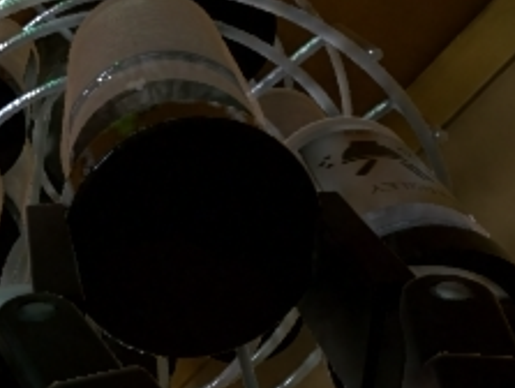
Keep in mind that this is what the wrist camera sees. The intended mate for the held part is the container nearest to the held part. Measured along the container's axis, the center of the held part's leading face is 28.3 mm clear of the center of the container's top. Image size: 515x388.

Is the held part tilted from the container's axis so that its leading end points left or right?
left

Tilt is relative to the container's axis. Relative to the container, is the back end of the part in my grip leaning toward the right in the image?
Yes

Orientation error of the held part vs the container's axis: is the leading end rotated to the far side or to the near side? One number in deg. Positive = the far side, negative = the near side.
1.8

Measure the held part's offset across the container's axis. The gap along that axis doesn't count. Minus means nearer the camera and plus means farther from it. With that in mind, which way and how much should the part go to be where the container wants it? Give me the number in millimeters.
-2.6 mm

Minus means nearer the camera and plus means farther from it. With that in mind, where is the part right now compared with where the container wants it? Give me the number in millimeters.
+2.6 mm

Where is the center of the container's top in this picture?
(163, 153)

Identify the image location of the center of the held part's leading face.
(180, 219)

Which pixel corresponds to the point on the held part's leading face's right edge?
(301, 189)

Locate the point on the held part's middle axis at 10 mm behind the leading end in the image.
(191, 240)

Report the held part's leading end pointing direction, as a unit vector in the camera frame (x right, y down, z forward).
[-0.02, -0.36, 0.93]

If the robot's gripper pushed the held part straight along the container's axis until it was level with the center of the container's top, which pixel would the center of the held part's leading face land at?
(168, 164)

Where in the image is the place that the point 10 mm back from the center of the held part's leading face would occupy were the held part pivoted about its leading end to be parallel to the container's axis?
(185, 243)
